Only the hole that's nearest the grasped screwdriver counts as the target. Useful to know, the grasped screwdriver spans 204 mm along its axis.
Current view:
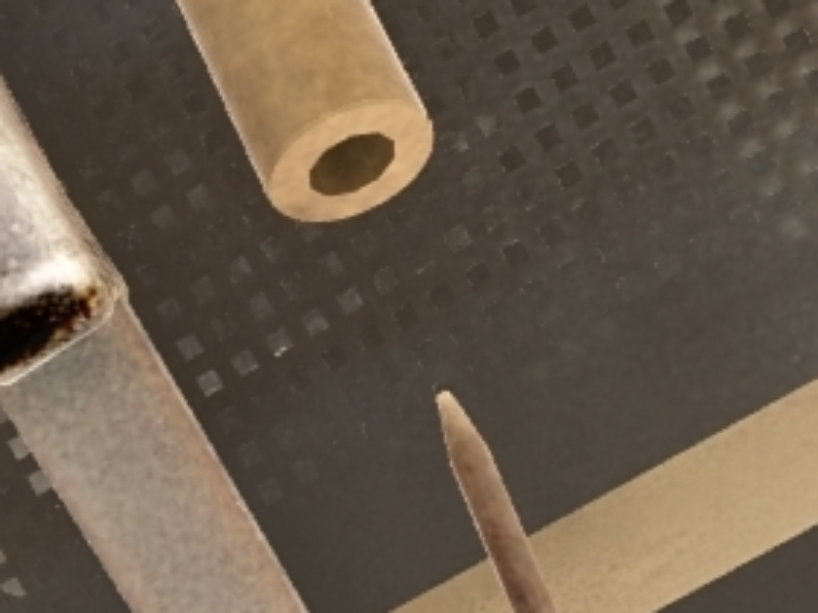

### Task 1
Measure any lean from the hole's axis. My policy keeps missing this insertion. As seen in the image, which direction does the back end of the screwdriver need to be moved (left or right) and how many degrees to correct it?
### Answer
Right, 3 degrees
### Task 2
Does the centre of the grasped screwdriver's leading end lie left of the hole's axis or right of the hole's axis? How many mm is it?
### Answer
Left, 2.0 mm
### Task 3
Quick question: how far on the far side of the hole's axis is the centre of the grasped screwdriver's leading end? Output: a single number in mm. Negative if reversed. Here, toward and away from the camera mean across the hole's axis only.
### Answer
7.6
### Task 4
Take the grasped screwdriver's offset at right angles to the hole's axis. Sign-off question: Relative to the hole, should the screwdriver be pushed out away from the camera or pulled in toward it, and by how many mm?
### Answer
In toward the camera, 7.6 mm
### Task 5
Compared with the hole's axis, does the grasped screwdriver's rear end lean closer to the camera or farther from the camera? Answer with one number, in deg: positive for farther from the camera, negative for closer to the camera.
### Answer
-9
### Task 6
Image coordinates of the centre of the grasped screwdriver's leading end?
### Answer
[443, 396]
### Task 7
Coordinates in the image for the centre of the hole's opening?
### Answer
[352, 164]
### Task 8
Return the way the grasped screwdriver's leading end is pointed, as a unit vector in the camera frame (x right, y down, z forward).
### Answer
[-0.34, -0.79, 0.51]
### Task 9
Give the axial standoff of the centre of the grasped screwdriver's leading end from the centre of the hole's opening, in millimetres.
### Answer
25.6 mm
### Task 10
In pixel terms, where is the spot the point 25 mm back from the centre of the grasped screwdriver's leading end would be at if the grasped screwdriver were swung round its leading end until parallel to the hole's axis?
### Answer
[542, 599]
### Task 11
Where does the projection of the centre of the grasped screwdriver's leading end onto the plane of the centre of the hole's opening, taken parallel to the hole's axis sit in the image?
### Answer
[352, 207]
